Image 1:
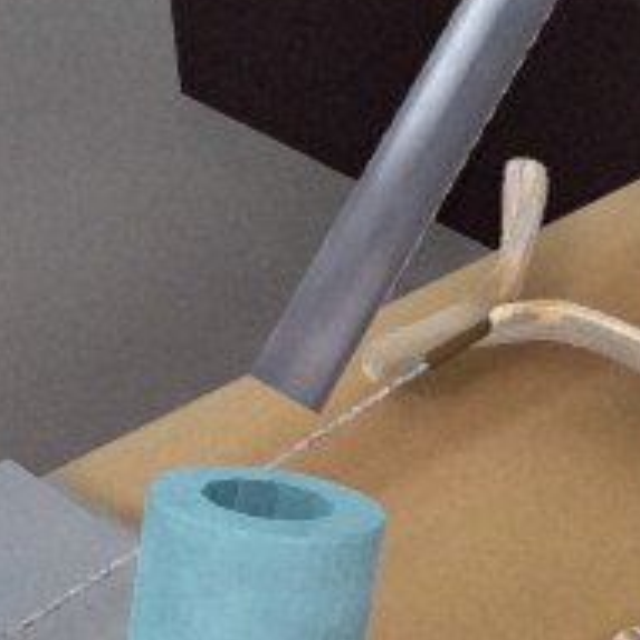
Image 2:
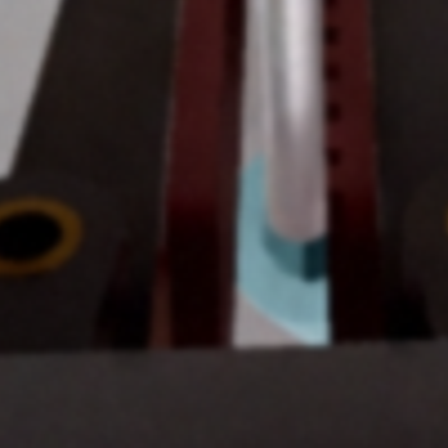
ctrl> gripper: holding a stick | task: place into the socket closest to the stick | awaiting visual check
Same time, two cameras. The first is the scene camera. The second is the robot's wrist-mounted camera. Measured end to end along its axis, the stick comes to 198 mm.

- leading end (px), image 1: (283, 396)
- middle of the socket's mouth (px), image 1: (268, 499)
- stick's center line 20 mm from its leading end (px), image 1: (402, 188)
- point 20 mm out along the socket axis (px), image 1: (302, 267)
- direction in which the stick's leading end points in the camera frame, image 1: [-0.49, 0.87, -0.01]
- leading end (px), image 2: (300, 213)
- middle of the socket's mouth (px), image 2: (312, 226)
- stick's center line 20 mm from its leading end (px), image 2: (296, 103)
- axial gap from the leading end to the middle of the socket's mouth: 9.1 mm
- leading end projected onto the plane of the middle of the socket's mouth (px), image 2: (314, 228)
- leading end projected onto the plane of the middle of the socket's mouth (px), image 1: (268, 499)

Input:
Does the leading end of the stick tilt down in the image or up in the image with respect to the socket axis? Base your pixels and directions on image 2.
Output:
down

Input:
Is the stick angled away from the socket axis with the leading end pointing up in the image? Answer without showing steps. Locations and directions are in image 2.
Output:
no

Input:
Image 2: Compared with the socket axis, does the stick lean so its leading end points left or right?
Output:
left

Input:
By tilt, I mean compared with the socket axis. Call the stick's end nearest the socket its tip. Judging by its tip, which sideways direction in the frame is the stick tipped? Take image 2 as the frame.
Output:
Left

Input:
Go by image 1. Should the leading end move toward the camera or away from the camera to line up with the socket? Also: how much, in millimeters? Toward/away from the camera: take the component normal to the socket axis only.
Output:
away, 0.3 mm

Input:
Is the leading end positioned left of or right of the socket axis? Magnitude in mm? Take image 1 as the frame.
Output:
right, 0.1 mm
